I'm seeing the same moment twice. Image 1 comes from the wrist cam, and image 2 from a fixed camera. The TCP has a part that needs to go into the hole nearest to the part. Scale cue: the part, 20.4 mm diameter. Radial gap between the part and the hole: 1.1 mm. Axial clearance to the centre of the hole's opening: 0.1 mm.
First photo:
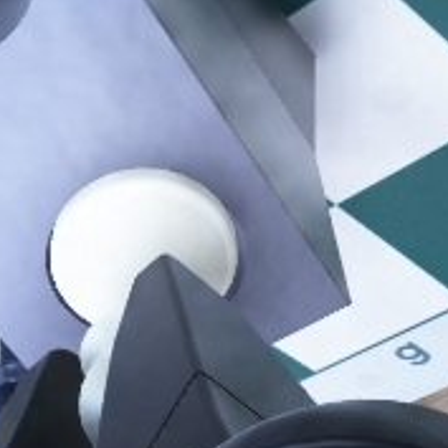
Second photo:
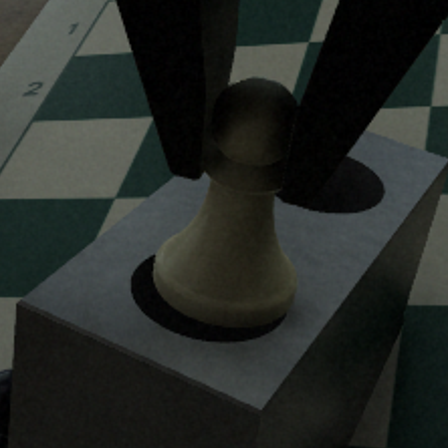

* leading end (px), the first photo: (144, 243)
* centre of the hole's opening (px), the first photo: (146, 260)
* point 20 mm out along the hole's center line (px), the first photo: (146, 376)
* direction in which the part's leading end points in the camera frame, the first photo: [-0.08, -0.44, 0.90]
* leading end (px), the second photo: (223, 287)
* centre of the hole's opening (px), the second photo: (209, 291)
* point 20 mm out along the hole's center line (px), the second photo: (231, 170)
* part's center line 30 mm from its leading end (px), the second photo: (260, 98)
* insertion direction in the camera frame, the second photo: [-0.13, 0.83, 0.54]
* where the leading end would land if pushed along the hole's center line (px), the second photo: (222, 287)
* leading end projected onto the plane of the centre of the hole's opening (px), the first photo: (144, 243)
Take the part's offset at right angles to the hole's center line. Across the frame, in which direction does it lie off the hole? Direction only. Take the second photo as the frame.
right
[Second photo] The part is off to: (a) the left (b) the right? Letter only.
b
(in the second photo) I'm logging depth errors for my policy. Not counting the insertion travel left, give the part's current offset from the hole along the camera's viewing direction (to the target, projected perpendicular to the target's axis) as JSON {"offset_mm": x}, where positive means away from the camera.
{"offset_mm": 2}
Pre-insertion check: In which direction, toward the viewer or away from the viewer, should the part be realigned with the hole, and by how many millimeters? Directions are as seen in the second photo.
Toward the viewer, 2 mm
